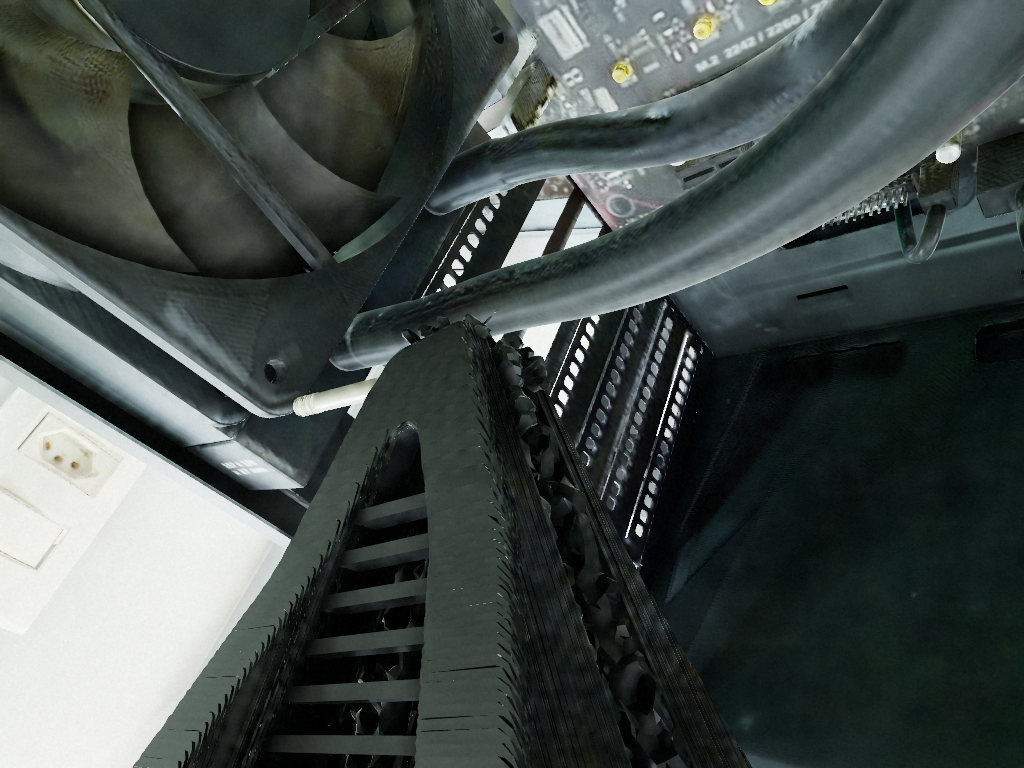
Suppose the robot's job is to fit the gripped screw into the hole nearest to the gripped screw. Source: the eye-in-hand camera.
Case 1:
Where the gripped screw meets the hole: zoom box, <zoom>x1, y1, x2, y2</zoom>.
<zoom>220, 330, 390, 500</zoom>
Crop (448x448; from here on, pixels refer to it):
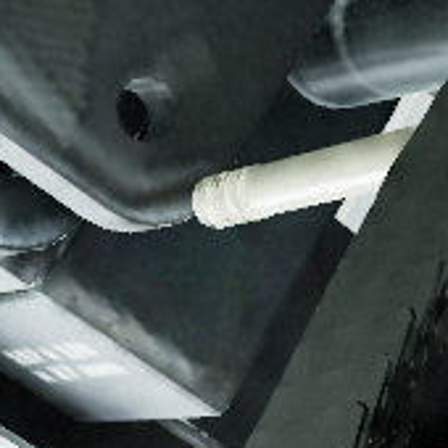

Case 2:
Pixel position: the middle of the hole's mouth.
x=147, y=110

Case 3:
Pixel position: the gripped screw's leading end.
x=212, y=203

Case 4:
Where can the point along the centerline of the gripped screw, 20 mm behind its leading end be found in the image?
x=384, y=160

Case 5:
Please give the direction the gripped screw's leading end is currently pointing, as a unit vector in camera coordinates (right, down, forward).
[-0.71, 0.15, 0.69]

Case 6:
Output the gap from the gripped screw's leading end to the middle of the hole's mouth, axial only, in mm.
1 mm

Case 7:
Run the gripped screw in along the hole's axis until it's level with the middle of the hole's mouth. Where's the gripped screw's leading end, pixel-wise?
x=201, y=205

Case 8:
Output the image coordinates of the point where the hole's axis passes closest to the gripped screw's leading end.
x=158, y=106

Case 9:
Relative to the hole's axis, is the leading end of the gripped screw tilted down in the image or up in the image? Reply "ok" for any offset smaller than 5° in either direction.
ok

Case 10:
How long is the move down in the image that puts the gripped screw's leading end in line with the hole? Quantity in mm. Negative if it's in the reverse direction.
-7

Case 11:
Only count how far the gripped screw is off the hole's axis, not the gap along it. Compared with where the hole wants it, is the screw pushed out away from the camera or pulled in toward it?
Pushed out

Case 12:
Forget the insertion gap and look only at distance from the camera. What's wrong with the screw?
Too far from the camera.
